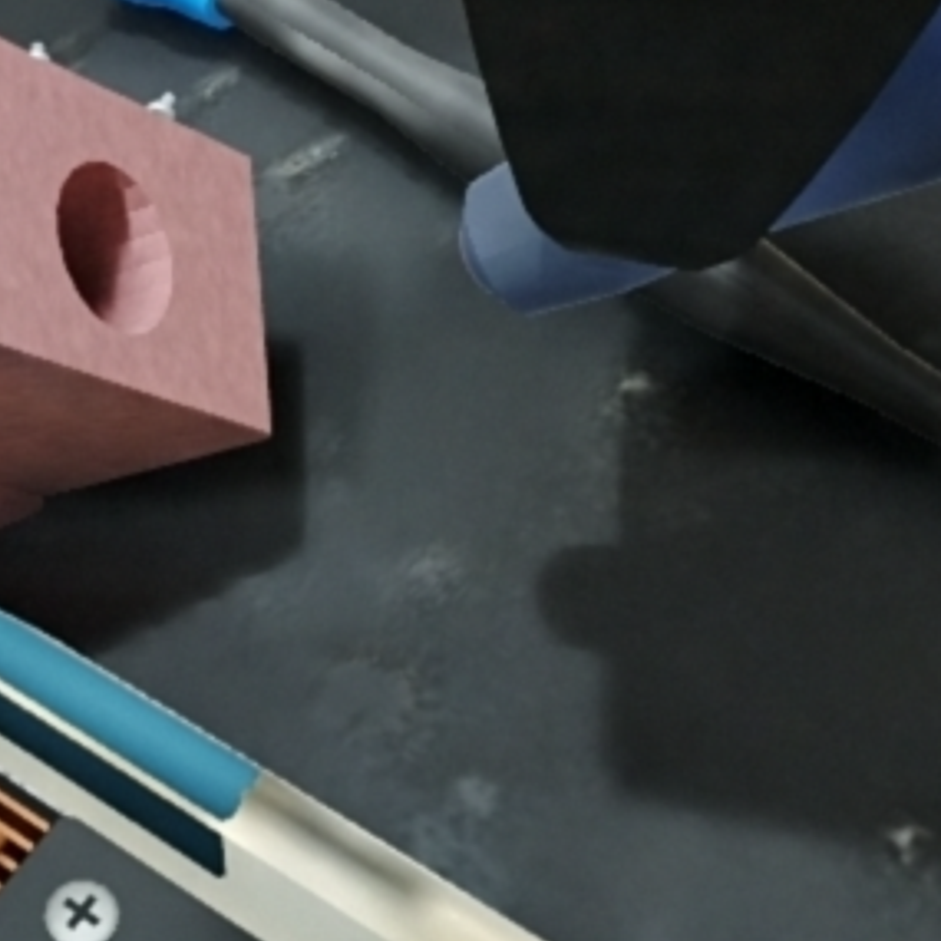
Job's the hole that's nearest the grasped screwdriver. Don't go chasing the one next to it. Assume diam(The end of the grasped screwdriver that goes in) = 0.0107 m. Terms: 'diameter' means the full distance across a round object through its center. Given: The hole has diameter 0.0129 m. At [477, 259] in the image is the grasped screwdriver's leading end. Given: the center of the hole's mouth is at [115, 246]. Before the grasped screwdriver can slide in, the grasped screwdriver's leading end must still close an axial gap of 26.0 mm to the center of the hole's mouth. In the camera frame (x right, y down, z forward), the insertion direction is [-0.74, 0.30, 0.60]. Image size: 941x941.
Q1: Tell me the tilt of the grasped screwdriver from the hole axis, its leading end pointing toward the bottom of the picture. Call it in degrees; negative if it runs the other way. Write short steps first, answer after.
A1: Leading end at [477, 259]
20 mm back along its center line: [765, 139]
If it were straight, that would be at [770, 171]
The difference has a component of 31.1 px toward the top of the picture
At about 16.85 px/mm, that's 31.1 / 16.85 = 1.8 mm
Its rear end leans asin(1.8 / 20) = 5° that way, so its leading end points toward the bottom of the picture
So: +5
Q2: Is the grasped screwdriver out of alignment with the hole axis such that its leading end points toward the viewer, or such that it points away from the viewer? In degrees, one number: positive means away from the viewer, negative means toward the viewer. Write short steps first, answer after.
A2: If it were straight, the grasped screwdriver would be seen about 63° from end-on
It's seen about 68° from end-on
Its rear end leans 68 - 63 = 5° away from the viewer, so its leading end points toward the viewer
So: -5
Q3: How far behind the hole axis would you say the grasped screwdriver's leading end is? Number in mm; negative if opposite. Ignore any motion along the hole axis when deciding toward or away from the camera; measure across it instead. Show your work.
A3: Leading end at [477, 259], hole at [115, 246]
Gap along the axis ≈ 26.0 mm
Pushed straight in, it lands at [164, 352]
Its miss has a component of 13.6 px away from the viewer
Scale that way ≈ 8.05 px/mm
Offset = 13.6 / 8.05 = 1.7 mm
So: +1.7
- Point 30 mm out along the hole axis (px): [477, 122]
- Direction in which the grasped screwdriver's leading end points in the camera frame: [-0.75, 0.39, 0.53]
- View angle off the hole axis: 54 degrees
